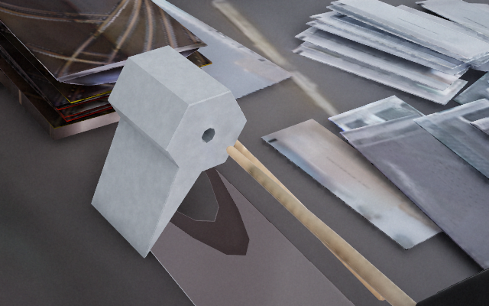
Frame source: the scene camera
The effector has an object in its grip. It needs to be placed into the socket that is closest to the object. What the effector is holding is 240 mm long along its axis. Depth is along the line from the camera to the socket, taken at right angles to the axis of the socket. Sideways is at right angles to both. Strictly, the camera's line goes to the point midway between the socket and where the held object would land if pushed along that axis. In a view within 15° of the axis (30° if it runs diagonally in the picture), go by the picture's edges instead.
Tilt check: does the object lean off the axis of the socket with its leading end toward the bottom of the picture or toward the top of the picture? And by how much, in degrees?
Up, 2°
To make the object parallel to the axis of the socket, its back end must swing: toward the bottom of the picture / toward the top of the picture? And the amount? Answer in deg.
Up, 2°
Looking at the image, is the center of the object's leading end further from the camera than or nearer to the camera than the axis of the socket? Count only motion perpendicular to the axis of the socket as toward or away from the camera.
Nearer
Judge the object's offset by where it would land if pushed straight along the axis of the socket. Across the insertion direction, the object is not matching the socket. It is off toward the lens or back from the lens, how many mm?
Toward the lens, 6.0 mm.
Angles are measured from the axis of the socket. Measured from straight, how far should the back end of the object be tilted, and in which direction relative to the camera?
3°, away from the camera
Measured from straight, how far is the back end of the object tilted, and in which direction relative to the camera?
3°, toward the camera
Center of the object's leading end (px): [228, 148]
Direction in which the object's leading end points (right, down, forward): [-0.58, -0.50, 0.64]
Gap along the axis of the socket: 0.0160 m
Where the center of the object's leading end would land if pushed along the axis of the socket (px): [201, 127]
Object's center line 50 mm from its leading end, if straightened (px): [324, 225]
